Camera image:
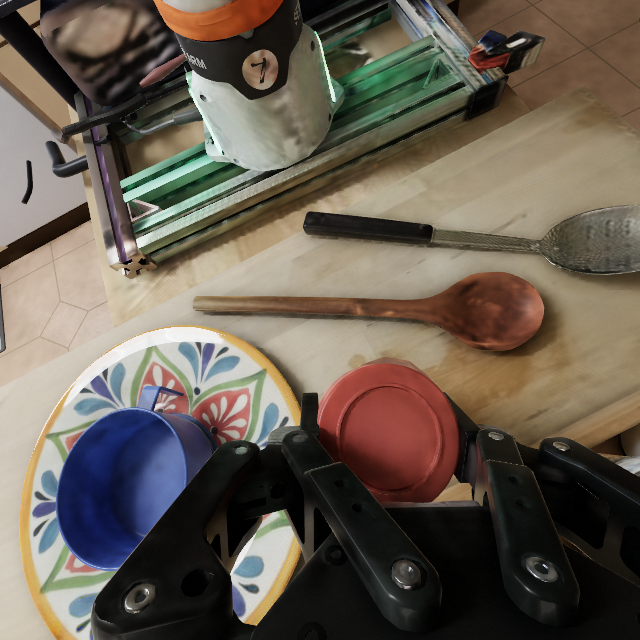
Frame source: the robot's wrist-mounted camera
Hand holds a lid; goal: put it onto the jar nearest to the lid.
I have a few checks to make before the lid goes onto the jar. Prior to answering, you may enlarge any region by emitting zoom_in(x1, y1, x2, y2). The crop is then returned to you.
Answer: zoom_in(200, 290, 520, 610)
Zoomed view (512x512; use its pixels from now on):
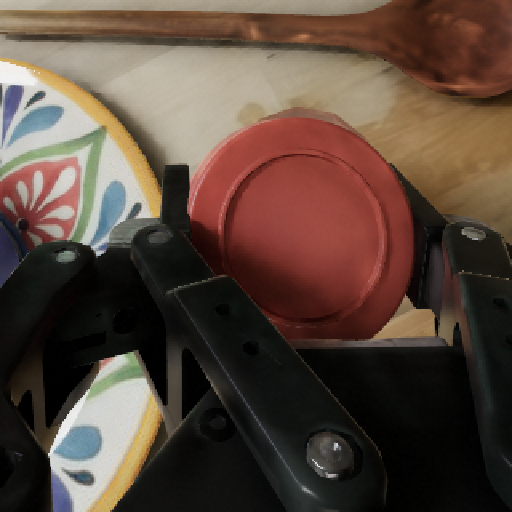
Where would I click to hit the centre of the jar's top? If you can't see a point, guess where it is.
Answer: (303, 182)
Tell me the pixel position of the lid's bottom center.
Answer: (286, 224)
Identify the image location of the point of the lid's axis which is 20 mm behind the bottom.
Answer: (303, 234)
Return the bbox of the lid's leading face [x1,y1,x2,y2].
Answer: [182, 119, 390, 338]
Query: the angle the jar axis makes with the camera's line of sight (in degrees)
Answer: 5°
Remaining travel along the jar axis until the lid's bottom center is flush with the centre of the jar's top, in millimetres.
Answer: Can't tell exactly from nearly end-on: roughly 17 to 37 mm. A look from the side would help.
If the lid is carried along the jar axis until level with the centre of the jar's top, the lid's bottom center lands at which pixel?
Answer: (290, 226)
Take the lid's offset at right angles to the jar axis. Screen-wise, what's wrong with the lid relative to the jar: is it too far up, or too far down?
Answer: It's too far down on the screen.
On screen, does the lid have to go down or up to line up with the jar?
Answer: Up
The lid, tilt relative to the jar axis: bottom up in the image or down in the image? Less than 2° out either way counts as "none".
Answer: up
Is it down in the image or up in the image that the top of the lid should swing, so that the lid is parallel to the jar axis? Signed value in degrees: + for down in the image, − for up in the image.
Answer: -7
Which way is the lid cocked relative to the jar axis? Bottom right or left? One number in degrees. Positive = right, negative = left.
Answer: -13
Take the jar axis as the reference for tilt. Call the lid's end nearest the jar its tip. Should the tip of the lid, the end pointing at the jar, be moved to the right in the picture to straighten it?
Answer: Yes
